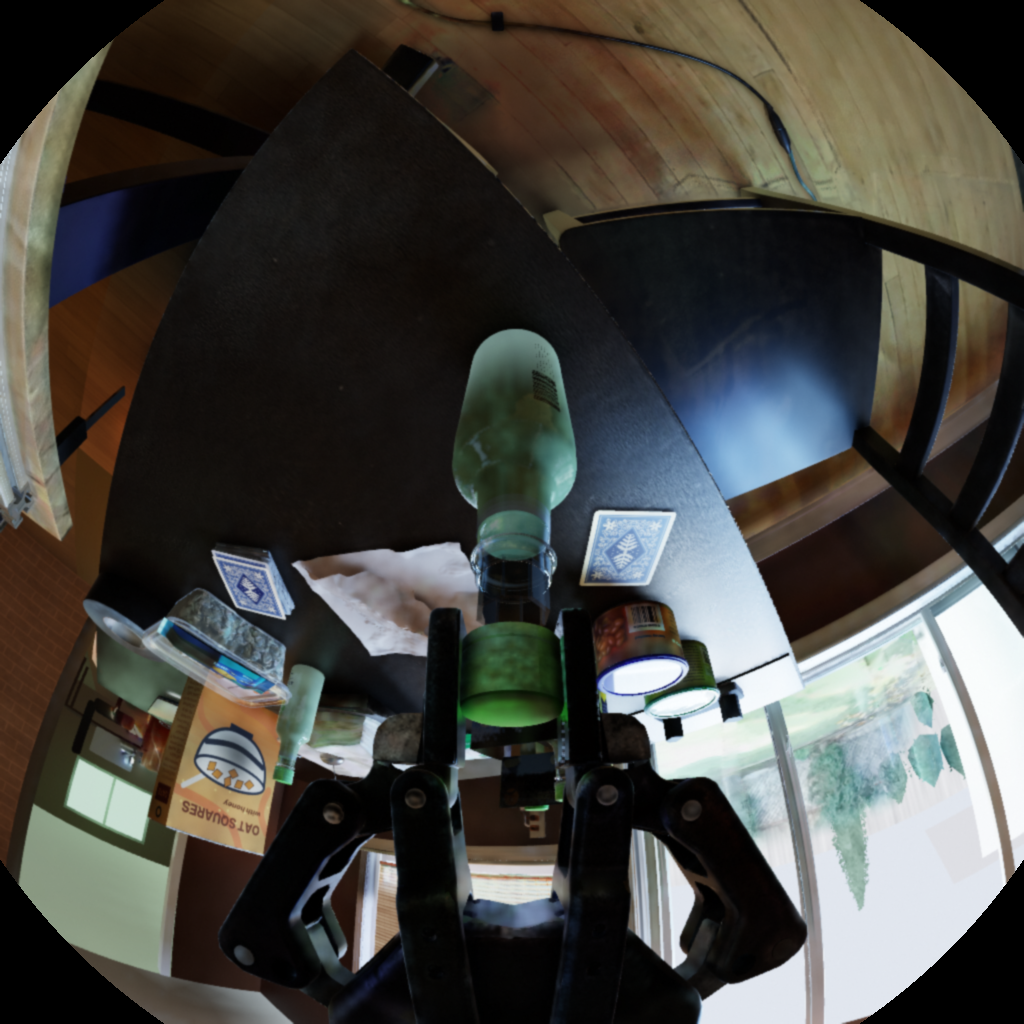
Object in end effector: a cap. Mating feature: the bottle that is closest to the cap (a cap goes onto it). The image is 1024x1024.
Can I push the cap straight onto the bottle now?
Yes. It's lined up and straight, so guide it straight on.
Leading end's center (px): [511, 647]
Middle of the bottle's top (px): [512, 615]
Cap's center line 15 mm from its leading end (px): [511, 701]
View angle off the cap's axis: 61.3°
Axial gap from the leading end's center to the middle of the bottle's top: 10 mm
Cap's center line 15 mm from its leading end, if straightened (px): [510, 701]
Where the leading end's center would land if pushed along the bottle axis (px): [511, 615]
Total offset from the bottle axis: 0 mm
